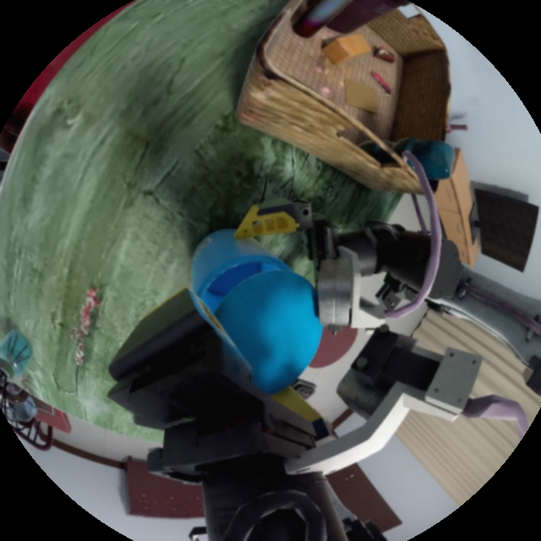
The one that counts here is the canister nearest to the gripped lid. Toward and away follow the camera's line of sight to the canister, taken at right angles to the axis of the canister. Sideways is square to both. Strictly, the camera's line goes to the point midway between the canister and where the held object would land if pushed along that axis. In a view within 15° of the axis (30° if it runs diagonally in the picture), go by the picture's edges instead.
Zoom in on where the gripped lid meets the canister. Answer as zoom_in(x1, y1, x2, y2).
zoom_in(150, 200, 390, 440)
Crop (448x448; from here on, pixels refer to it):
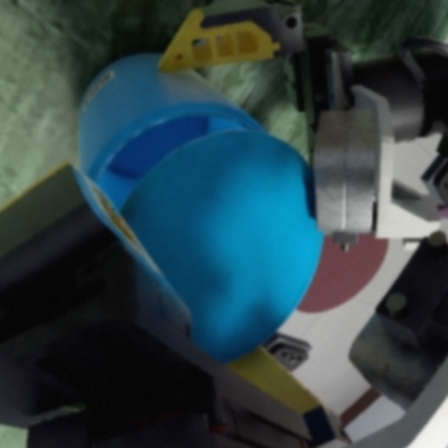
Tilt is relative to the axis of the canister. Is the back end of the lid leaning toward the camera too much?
Yes
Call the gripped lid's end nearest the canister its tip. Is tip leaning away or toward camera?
away
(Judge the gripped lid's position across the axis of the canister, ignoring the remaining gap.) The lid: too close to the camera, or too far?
Too far
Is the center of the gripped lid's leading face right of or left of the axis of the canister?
Right
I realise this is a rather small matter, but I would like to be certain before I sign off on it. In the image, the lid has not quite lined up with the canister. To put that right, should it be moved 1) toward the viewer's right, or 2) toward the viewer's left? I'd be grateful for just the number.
2
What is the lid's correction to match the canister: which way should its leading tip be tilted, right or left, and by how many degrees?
Right, 18 degrees
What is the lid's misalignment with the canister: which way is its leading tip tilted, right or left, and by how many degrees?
Left, 18 degrees
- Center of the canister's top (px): (190, 206)
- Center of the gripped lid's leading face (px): (228, 258)
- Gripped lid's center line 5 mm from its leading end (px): (235, 263)
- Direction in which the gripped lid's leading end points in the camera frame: [-0.57, -0.12, 0.81]
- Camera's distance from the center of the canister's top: 17.6 cm
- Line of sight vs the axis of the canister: 36 degrees
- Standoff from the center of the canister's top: 35 mm
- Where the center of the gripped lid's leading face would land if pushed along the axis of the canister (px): (200, 210)
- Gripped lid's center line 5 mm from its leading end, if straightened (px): (232, 266)
